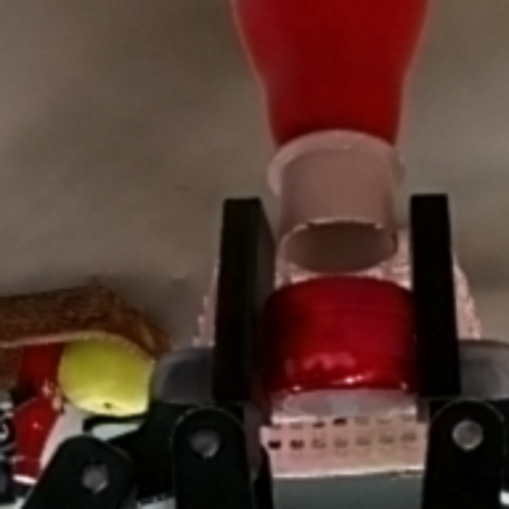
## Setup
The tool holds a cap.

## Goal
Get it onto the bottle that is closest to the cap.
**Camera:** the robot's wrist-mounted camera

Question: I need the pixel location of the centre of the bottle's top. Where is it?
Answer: (338, 250)

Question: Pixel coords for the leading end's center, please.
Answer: (340, 304)

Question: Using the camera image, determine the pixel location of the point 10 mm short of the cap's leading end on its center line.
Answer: (342, 355)

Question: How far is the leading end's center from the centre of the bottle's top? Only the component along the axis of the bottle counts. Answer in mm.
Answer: 13 mm

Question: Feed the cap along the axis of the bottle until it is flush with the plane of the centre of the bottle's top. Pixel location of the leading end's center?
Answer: (338, 244)

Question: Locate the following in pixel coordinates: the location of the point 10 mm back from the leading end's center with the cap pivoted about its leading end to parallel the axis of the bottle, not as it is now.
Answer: (342, 354)

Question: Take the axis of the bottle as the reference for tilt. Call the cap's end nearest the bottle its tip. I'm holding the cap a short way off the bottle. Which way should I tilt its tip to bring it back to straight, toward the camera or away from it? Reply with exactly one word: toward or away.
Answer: away

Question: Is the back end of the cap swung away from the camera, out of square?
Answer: Yes
